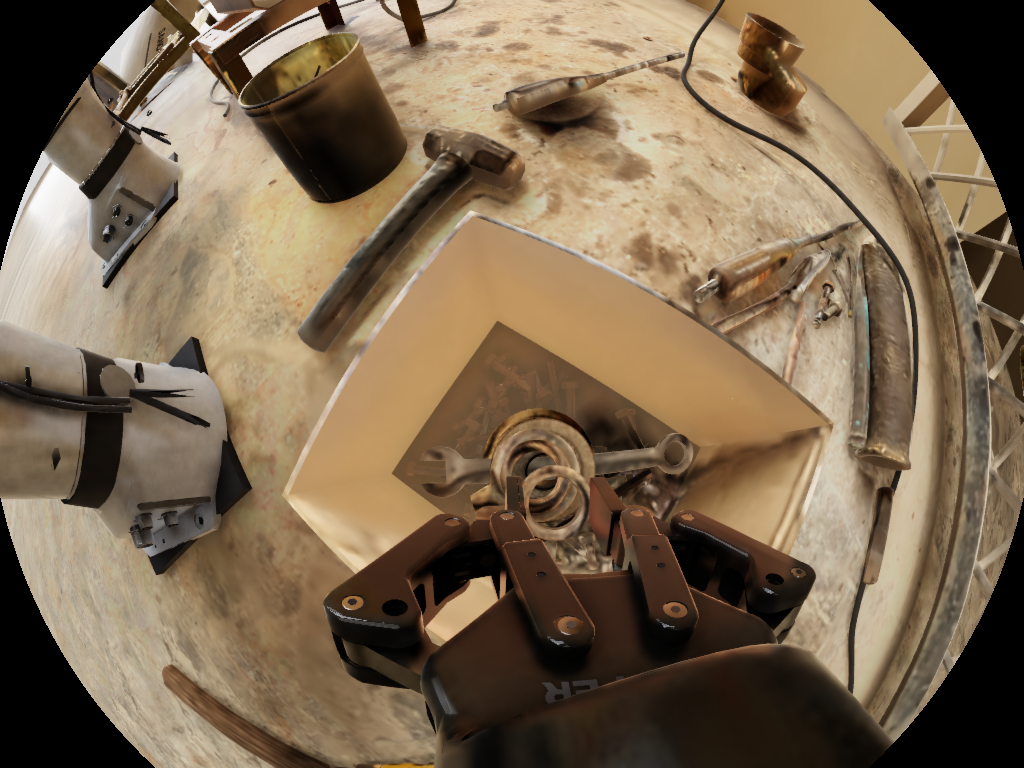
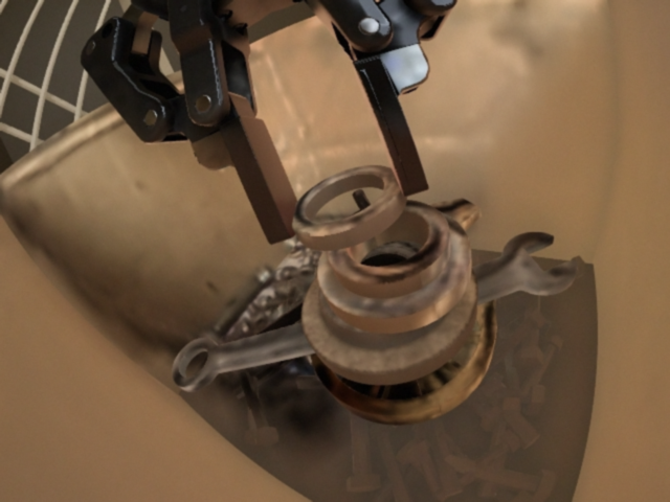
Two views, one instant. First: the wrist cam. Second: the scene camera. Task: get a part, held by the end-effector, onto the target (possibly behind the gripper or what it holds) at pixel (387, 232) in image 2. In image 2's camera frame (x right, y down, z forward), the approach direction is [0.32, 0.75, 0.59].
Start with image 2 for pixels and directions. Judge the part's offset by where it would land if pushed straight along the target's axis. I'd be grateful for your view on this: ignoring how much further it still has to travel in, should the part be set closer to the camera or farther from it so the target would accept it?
closer

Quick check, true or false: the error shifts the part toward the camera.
False

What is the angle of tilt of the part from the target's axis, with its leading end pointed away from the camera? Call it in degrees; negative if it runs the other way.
0

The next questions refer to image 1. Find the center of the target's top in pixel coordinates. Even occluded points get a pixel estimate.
(535, 476)

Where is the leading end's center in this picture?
(553, 502)

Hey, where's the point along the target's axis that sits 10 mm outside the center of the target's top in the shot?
(535, 478)

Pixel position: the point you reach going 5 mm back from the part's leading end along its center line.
(555, 503)

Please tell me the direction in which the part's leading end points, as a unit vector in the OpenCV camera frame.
[-0.04, 0.20, 0.98]

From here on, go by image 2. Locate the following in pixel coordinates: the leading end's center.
(349, 210)

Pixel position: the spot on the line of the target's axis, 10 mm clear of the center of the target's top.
(378, 202)

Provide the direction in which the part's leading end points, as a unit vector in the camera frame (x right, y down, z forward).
[0.38, 0.72, 0.58]

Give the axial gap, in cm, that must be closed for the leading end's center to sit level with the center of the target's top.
0.32 cm

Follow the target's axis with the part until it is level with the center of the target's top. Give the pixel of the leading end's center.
(352, 218)

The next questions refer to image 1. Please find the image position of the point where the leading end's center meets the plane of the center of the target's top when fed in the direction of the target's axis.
(553, 501)

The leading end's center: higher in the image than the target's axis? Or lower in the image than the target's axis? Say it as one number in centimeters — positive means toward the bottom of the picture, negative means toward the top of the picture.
+1.22
